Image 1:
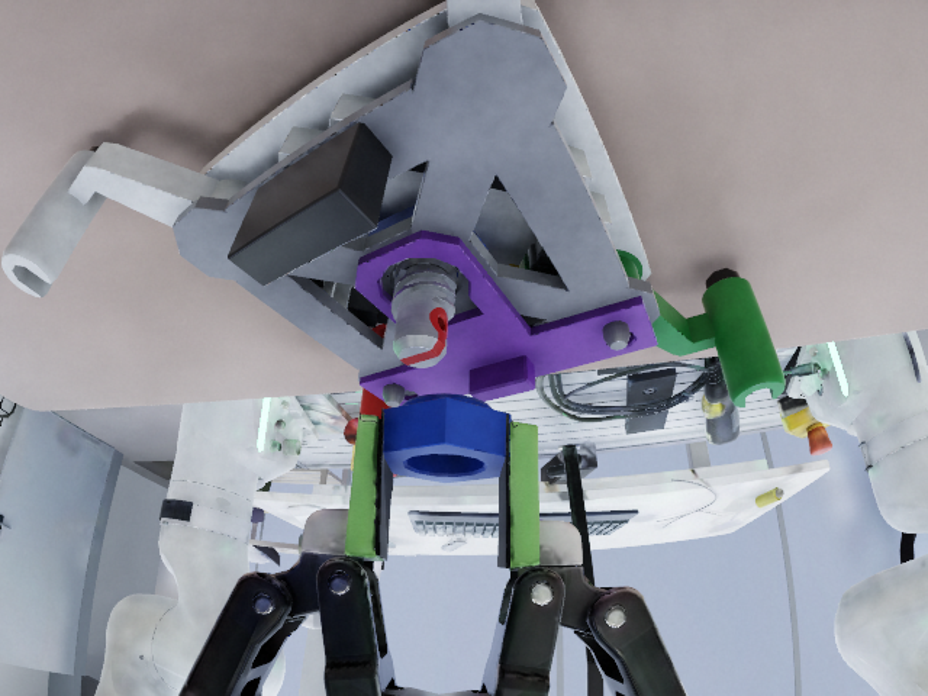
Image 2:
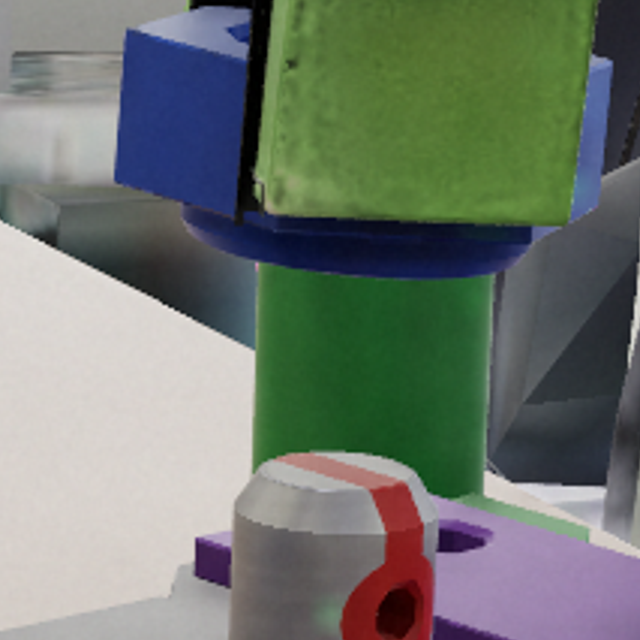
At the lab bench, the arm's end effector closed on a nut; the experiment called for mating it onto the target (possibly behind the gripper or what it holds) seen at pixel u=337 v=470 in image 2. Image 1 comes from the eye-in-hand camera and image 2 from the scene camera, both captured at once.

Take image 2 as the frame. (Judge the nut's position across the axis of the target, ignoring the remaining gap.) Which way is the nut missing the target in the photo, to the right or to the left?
It's missing it to the right.
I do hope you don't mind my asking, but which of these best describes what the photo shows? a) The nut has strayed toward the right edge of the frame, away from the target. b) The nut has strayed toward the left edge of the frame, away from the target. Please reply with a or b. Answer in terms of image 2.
a
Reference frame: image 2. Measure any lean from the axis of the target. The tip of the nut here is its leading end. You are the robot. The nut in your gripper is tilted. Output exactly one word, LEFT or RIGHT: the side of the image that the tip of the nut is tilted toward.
LEFT
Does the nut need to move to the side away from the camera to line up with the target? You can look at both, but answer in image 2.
No
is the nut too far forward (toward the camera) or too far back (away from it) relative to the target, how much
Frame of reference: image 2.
too far back, 9.2 mm
